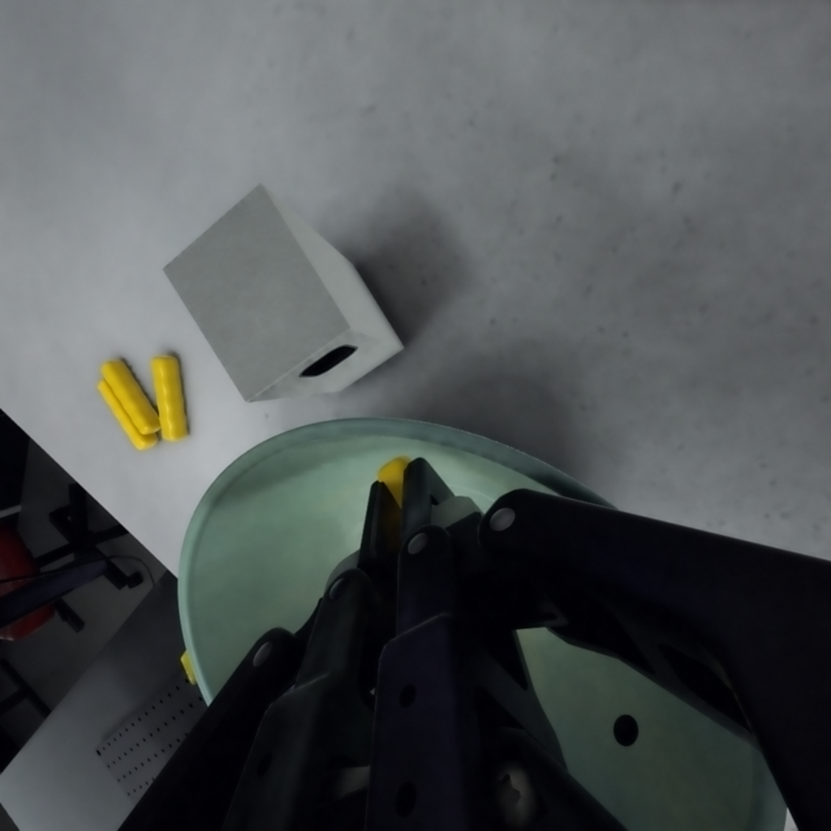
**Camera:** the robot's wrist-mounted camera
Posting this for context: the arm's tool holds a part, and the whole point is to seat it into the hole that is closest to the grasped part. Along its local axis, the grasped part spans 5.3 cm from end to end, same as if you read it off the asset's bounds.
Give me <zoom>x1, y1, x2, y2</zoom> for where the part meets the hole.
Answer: <zoom>270, 290, 510, 530</zoom>
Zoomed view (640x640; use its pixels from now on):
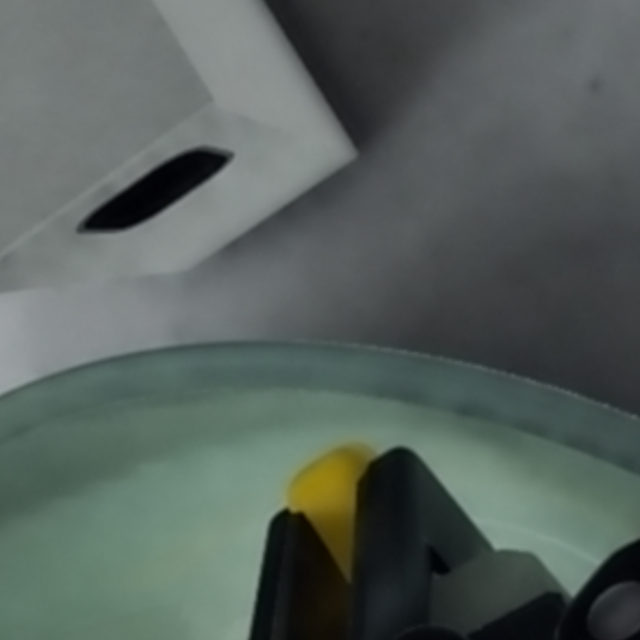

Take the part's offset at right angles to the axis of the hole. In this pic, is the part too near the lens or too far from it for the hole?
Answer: Too far

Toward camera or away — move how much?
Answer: 2.3 mm toward the camera.

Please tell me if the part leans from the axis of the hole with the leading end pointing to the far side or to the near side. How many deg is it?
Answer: 7° to the far side

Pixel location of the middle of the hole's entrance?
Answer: [158, 191]

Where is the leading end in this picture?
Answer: [320, 457]

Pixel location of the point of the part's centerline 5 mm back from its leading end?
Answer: [342, 491]

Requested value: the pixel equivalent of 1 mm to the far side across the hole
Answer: 2.0

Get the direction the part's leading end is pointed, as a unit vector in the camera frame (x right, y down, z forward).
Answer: [-0.56, -0.82, 0.11]

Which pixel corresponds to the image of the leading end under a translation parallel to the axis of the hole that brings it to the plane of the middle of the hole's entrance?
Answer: [157, 197]

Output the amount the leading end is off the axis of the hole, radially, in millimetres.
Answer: 2.3
